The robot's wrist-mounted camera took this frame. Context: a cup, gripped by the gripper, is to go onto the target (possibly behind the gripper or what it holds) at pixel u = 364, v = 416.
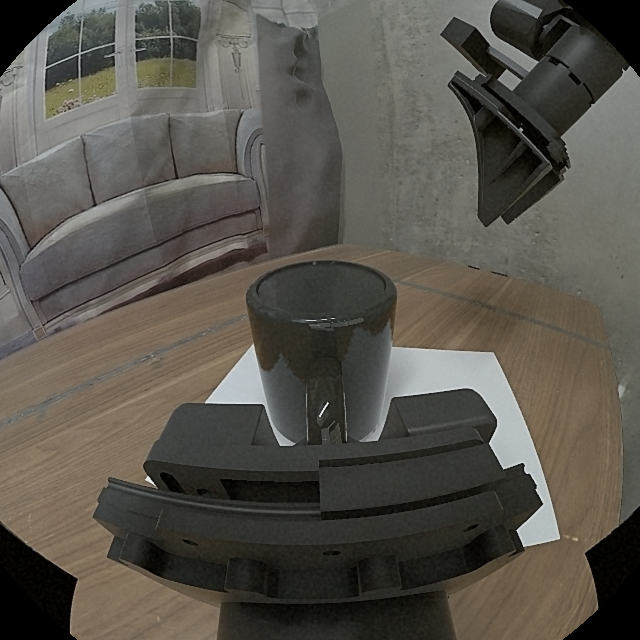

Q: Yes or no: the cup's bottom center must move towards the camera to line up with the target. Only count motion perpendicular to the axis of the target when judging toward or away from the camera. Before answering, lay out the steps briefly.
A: Bottom at [325, 403], target at [364, 416]
Gap along the axis ≈ 5.7 mm
Pushed straight on, it lands at [325, 408]
Its miss has a component of 7.8 px away from the camera
Scale that way ≈ 0.87 px/mm
Offset = 7.8 / 0.87 = 9.0 mm
Final answer: yes
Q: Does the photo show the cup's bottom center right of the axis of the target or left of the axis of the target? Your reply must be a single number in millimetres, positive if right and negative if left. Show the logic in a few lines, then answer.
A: Bottom at [325, 403], target at [364, 416]
Gap along the axis ≈ 5.7 mm
Pushed straight on, it lands at [325, 408]
Its miss has a component of 38.4 px left
Scale that way ≈ 1.24 px/mm
Offset = 38.4 / 1.24 = 31.0 mm
Final answer: -31.0
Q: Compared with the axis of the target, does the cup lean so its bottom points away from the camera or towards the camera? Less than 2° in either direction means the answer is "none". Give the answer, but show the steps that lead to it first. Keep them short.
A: If it were straight, the cup would be seen about 47° from end-on
It's seen about 42° from end-on
Its upper end leans 47 - 42 = 5° towards the camera, so its bottom points away from the camera
Final answer: away
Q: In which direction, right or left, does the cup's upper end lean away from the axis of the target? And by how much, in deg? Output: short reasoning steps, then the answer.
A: Bottom at [325, 403]
50 mm back along its center line: [323, 355]
If it were straight, that would be at [322, 352]
The difference has a component of 1.4 px right
At about 1.42 px/mm, that's 1.4 / 1.42 = 1.0 mm
Its upper end leans asin(1.0 / 50) = 1° that way, so its bottom points left
Final answer: right, 1°
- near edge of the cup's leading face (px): [322, 450]
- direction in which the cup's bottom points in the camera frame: [0.04, 0.86, 0.50]
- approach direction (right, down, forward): [0.05, 0.90, 0.44]
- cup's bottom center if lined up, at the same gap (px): [364, 411]
